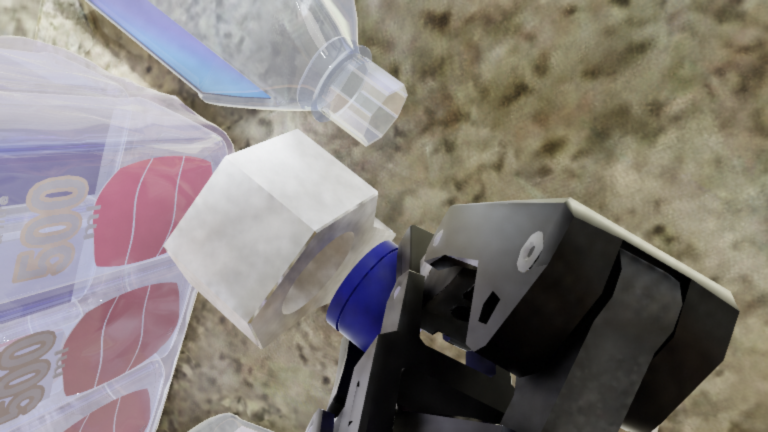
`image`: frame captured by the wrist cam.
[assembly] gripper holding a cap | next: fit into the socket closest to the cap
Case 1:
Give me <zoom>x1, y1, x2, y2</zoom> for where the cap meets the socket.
<zoom>210, 100, 450, 340</zoom>
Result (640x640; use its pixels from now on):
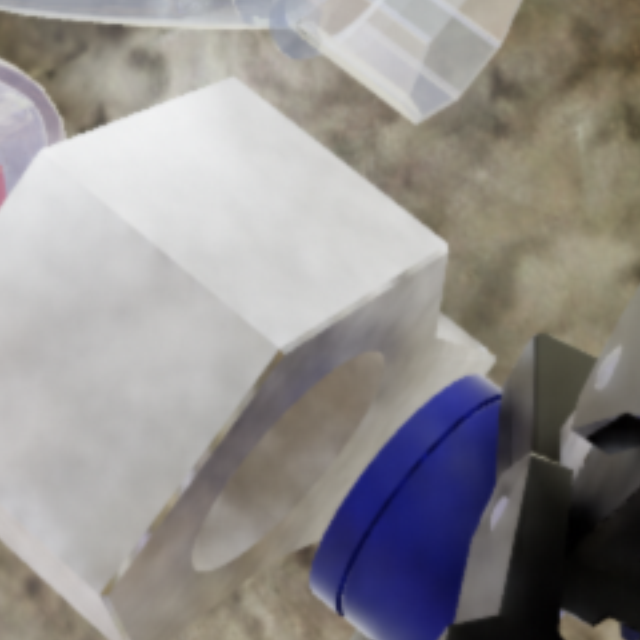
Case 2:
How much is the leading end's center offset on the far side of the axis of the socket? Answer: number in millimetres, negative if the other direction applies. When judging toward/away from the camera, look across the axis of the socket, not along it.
-4.2
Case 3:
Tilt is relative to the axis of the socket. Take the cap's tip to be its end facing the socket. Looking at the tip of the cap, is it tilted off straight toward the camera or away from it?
Away
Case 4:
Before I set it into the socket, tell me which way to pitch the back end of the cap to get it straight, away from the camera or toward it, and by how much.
Away from the camera by 5°
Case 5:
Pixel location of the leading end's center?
[402, 485]
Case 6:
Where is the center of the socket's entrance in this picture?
[292, 461]
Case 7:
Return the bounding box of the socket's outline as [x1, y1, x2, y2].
[192, 351, 384, 571]
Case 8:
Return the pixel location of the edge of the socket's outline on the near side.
[261, 439]
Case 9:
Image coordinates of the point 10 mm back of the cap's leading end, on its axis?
[469, 538]
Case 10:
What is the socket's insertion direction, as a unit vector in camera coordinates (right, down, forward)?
[-0.76, -0.61, 0.23]
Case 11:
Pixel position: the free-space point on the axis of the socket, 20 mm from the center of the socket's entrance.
[418, 569]
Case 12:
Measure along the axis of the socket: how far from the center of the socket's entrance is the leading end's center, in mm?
13.0 mm
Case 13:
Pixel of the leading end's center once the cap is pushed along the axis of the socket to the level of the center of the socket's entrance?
[319, 416]
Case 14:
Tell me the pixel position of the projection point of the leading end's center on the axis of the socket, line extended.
[373, 531]
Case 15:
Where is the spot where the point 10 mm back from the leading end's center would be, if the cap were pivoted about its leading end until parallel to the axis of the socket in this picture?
[468, 541]
